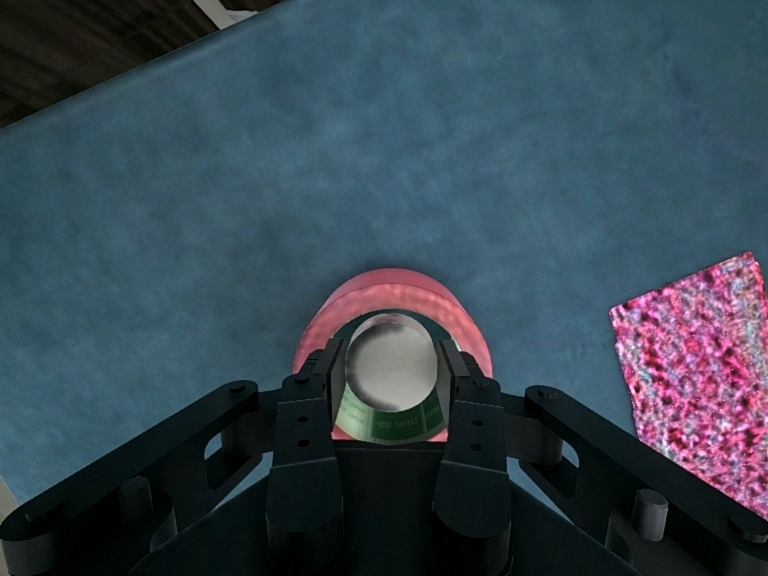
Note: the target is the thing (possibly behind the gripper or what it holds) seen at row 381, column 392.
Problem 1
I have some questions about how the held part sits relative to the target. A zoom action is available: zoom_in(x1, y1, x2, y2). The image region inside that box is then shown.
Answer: zoom_in(180, 150, 530, 500)
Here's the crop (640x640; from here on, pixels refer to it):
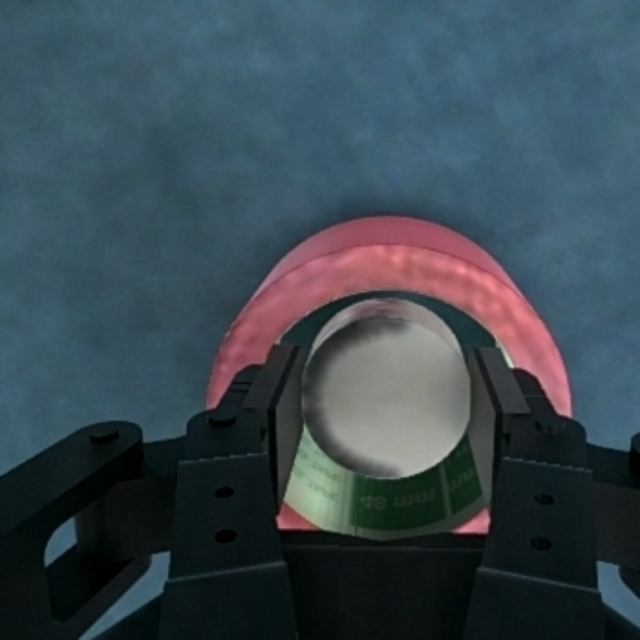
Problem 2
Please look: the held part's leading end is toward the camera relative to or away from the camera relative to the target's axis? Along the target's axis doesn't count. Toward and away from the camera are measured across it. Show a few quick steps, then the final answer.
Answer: Leading end at (386, 372), target at (387, 423)
Gap along the axis ≈ 4.9 mm
Pushed straight in, it lands at (386, 365)
Its miss has a component of 58.1 px toward the camera
Scale that way ≈ 3.46 px/mm
Offset = 58.1 / 3.46 = 16.8 mm
Answer: Toward
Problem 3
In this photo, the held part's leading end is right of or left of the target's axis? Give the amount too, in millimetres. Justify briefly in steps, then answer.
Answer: Leading end at (386, 372), target at (387, 423)
Gap along the axis ≈ 4.9 mm
Pushed straight in, it lands at (386, 365)
Its miss has a component of 1.6 px left
Scale that way ≈ 3.7 px/mm
Offset = 1.6 / 3.7 = 0.4 mm
Answer: Left, 0.4 mm
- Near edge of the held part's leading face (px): (386, 296)
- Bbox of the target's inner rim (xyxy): [249, 290, 526, 545]
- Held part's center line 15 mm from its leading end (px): (385, 395)
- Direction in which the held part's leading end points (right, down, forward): [0.02, -0.19, 0.98]
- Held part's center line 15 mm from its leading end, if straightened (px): (386, 396)
